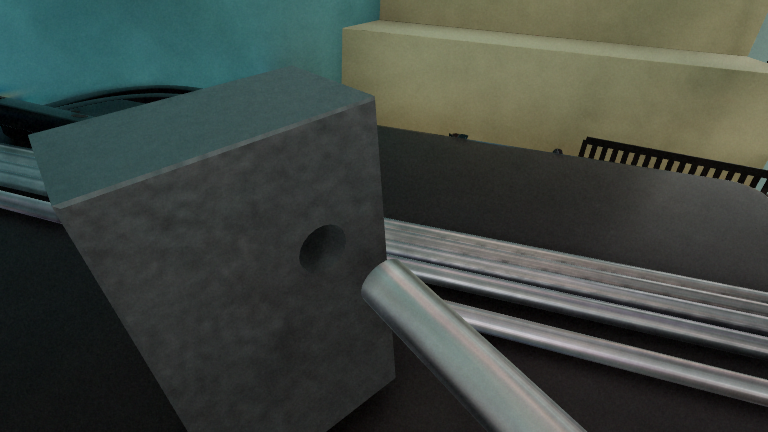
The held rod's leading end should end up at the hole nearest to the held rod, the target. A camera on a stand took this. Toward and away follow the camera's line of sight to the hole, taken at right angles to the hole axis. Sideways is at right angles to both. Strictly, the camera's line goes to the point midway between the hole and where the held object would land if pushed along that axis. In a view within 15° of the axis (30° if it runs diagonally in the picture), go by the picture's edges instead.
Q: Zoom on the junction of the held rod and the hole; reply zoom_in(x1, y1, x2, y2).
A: zoom_in(190, 102, 520, 432)
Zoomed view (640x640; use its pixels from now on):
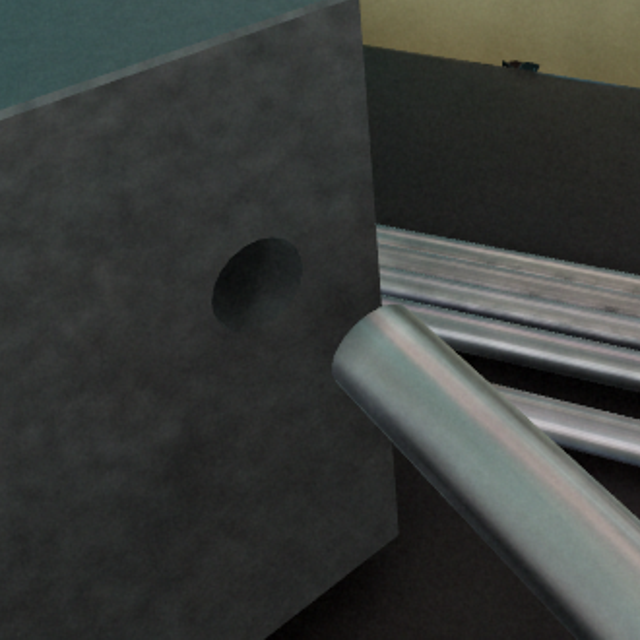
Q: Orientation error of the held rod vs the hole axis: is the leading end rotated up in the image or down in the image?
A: Up
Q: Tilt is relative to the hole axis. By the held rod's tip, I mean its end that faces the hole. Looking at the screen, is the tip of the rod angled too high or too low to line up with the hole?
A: Too high
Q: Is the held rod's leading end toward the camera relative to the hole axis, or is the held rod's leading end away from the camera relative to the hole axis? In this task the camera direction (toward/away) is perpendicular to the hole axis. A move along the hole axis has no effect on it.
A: Away
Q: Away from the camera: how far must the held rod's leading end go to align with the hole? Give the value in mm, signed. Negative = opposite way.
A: -2.6
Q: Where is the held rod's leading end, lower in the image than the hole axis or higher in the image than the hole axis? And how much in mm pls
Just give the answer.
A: Higher, 3.1 mm
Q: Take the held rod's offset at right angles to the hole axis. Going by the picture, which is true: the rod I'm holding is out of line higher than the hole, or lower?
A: higher
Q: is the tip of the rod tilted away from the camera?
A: no
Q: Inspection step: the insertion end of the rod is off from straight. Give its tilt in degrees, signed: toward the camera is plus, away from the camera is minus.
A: 6°
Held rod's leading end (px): (372, 344)
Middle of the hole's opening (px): (258, 285)
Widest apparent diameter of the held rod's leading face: 101 px
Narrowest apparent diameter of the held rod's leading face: 50 px
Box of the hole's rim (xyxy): [212, 238, 302, 331]
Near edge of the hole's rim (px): (228, 261)
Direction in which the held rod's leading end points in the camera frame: [-0.62, -0.53, 0.58]
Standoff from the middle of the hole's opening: 17.1 mm
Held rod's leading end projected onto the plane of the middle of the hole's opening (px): (286, 275)
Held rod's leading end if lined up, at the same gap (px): (343, 357)
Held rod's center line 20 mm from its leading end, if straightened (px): (502, 449)
